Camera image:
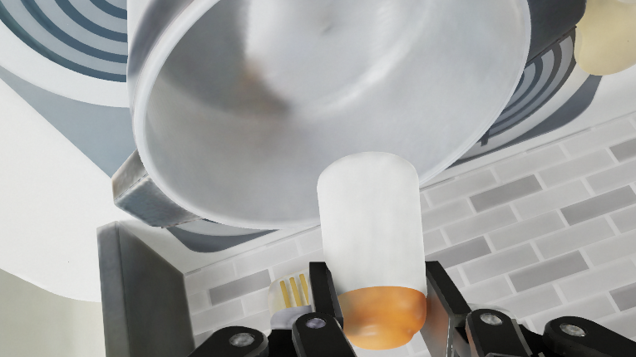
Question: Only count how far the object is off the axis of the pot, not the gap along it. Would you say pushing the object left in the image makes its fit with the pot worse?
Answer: No

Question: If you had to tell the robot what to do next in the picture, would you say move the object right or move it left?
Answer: I'd say move it left.

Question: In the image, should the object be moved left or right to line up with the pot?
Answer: Left

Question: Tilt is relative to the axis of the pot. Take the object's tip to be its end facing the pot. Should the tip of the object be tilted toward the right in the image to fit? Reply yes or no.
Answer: no

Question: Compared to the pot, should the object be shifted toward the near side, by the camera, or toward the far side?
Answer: Toward the near side, 22.9 mm.

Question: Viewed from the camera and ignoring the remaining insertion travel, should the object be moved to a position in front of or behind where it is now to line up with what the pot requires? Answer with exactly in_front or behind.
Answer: in_front
